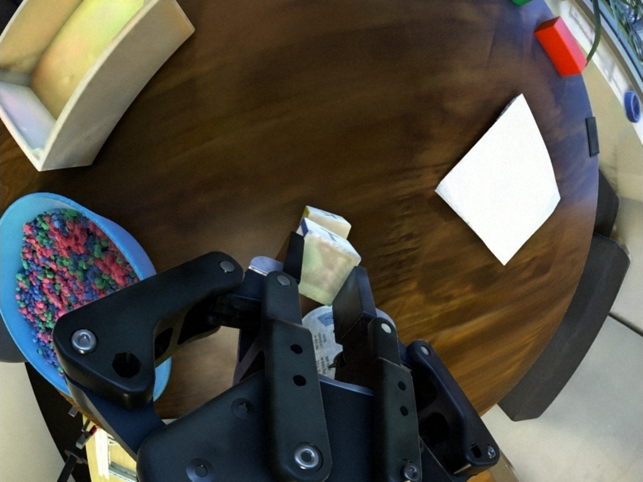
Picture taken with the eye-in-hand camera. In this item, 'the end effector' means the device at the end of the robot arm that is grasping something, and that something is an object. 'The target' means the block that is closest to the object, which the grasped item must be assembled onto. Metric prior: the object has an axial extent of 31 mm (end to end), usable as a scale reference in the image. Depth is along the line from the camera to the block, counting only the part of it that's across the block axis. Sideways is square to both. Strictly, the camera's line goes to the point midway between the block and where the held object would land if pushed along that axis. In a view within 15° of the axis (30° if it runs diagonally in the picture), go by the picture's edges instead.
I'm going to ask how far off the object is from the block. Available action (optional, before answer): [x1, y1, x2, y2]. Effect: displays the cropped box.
[230, 180, 390, 340]
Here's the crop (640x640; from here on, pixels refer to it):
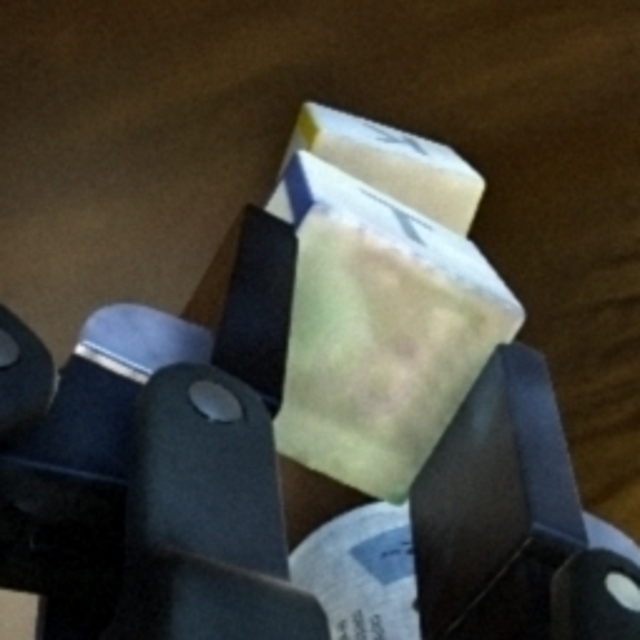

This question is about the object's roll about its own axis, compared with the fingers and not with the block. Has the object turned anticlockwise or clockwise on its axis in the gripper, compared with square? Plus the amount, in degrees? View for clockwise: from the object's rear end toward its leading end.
Clockwise, 1°

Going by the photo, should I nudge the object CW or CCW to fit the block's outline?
Nudge it 11° CCW.

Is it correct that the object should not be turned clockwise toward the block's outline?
Yes

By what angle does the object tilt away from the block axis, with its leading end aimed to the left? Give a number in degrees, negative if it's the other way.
0

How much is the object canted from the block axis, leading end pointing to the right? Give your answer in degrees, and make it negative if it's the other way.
0

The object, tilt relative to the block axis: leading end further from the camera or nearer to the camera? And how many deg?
0°
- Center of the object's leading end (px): [335, 284]
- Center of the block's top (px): [375, 238]
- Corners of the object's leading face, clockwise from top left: [295, 144], [475, 243], [372, 412], [193, 324]
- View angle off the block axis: 18°
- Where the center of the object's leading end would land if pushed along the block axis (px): [319, 242]
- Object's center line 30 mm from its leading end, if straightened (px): [364, 360]
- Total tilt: 1°
